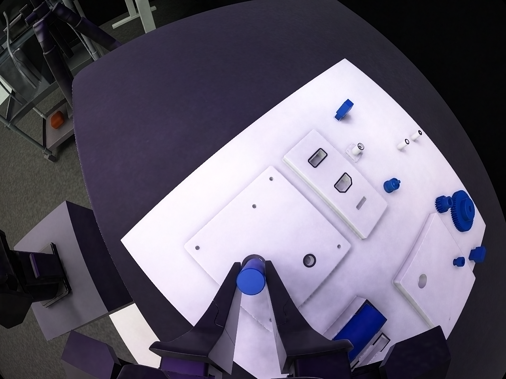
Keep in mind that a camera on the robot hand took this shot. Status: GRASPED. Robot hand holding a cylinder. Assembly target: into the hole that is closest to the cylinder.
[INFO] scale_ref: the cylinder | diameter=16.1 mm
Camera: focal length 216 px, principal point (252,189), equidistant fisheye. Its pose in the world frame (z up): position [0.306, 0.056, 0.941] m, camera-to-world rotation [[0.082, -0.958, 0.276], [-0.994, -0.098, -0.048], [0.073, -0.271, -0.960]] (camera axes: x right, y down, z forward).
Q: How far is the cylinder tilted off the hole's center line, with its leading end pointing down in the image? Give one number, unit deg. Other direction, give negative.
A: -4
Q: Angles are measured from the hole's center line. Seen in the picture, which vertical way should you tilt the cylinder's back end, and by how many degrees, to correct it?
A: Up, 4°
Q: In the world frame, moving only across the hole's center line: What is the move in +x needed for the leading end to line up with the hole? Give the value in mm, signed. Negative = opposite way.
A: 0.0
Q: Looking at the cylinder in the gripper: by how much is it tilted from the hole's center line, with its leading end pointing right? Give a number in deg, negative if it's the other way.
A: 8
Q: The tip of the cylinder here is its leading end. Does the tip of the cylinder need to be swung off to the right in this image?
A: No.
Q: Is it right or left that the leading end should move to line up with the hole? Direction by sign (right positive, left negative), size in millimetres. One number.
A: 0.3
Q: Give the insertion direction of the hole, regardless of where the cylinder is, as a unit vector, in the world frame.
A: [0.00, 0.00, -1.00]
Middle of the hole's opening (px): (254,266)
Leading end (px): (255,268)
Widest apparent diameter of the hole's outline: 20 px
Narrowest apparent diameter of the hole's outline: 20 px
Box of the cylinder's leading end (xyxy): [245, 258, 265, 278]
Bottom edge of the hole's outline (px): (254,276)
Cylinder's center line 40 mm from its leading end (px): (251,278)
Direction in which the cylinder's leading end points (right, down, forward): [0.06, 0.21, 0.98]
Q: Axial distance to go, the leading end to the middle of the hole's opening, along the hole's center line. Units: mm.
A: Can't tell exactly when looking along the axis: roughly 7 to 27 mm. A side view would help.
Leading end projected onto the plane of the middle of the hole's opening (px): (253,266)
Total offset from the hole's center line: 0.3 mm
